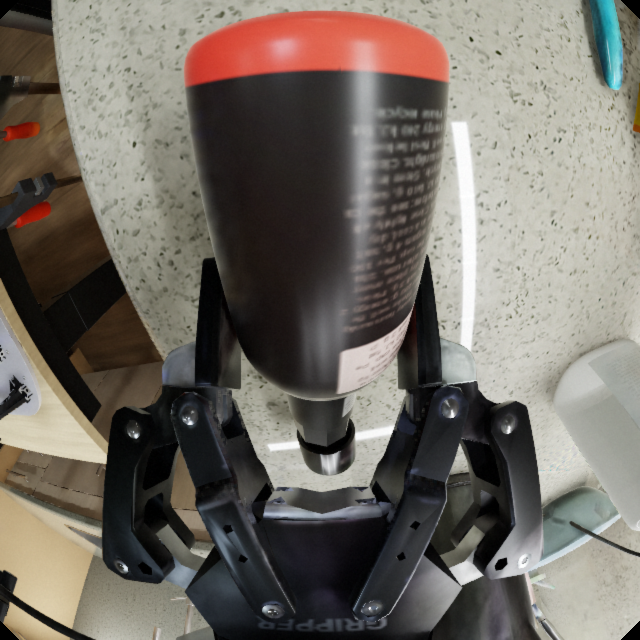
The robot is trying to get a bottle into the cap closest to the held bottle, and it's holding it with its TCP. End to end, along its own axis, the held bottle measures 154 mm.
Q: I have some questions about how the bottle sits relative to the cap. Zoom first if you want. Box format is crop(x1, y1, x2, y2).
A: crop(210, 240, 500, 530)
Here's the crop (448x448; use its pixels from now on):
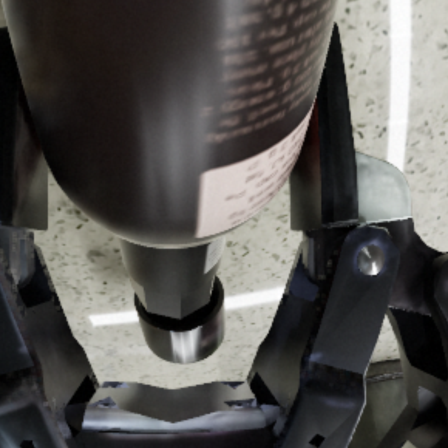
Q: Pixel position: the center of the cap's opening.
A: [178, 294]
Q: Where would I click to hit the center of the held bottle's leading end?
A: [173, 280]
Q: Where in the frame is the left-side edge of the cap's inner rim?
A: [138, 299]
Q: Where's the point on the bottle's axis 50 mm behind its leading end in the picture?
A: [171, 195]
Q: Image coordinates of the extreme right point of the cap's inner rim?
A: [219, 288]
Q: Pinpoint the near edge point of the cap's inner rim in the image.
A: [183, 326]
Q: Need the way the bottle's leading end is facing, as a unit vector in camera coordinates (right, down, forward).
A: [0.02, 0.69, 0.73]
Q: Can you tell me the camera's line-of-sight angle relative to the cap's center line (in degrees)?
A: 39°
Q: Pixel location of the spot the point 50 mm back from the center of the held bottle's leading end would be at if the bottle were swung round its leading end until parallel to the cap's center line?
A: [156, 157]
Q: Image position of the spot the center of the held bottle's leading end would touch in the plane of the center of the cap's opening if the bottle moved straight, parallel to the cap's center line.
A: [177, 308]
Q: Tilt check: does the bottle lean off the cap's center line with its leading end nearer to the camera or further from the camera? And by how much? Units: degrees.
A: Further, 17°
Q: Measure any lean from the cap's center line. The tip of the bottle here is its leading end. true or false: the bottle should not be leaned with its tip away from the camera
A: true
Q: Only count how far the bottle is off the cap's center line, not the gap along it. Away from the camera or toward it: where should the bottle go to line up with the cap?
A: Away from it
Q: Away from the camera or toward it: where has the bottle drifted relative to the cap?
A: Toward it
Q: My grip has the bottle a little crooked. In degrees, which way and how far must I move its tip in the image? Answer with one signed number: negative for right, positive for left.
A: -3°
